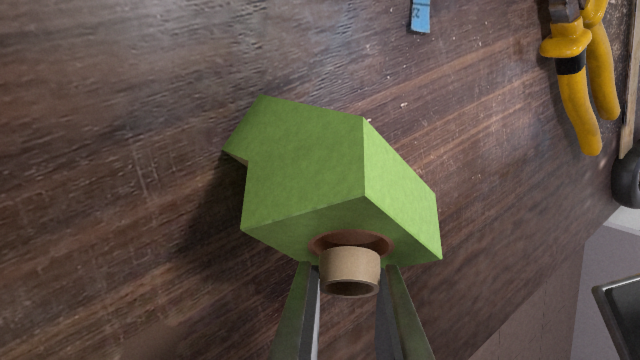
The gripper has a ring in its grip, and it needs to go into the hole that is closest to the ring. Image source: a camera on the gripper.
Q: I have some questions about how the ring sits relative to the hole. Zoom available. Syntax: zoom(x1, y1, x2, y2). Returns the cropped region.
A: zoom(270, 170, 410, 310)
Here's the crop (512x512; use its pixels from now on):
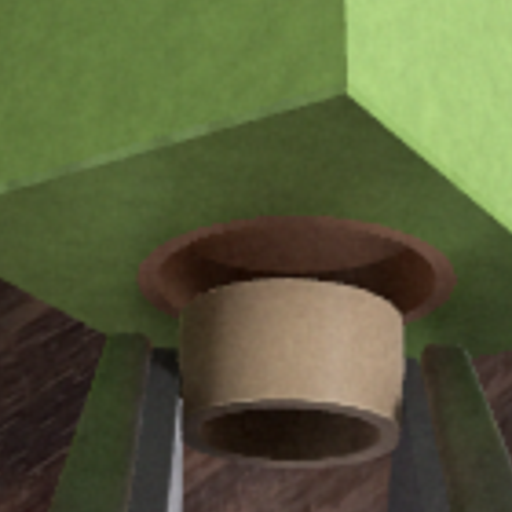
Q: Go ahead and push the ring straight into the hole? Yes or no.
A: Yes. It's lined up and straight, so push it straight in.
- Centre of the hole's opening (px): [295, 283]
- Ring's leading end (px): [290, 319]
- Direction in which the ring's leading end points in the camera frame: [0.04, -0.87, 0.49]
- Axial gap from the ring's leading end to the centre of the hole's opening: 3 mm
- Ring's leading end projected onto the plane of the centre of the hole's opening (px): [290, 289]
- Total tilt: 2°
